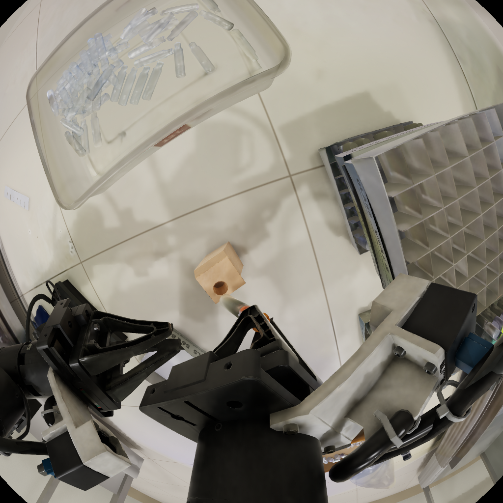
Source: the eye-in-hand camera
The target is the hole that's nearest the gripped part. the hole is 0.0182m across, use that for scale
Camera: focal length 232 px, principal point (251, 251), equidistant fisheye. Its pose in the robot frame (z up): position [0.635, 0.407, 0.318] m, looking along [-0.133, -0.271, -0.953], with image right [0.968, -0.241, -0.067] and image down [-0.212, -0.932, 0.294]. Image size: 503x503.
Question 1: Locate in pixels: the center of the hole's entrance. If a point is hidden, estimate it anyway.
(220, 288)
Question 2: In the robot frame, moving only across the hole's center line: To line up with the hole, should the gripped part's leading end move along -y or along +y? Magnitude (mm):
0 mm
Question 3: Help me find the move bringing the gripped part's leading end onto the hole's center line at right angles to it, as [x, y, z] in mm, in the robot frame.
[0.4, 0.3, -0.1]
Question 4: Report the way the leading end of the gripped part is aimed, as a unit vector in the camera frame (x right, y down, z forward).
[-0.43, -0.02, 0.90]
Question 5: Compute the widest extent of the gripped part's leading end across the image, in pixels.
14 px
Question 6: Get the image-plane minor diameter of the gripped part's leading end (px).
13 px
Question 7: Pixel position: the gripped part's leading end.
(225, 300)
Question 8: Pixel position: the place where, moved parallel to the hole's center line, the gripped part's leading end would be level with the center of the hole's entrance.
(220, 288)
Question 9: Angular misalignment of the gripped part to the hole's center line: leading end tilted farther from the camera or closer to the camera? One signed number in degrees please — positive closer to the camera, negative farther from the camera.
-9
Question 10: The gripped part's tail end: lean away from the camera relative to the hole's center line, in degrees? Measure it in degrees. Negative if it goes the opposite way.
-9
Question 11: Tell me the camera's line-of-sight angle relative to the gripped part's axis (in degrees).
23 degrees
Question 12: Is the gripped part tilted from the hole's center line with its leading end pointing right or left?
left
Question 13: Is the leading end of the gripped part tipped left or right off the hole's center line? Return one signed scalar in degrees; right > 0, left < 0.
-13
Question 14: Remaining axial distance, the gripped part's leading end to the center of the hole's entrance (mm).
Hard to tell at this size: roughly 9 to 38 mm. A closer look would help.
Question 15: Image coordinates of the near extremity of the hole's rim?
(217, 281)
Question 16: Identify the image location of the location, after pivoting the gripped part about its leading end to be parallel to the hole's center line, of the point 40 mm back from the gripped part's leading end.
(233, 319)
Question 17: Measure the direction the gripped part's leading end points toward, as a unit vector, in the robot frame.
[-0.53, -0.13, -0.84]
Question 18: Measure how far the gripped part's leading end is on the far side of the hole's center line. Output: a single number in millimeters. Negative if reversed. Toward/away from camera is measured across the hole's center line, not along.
0
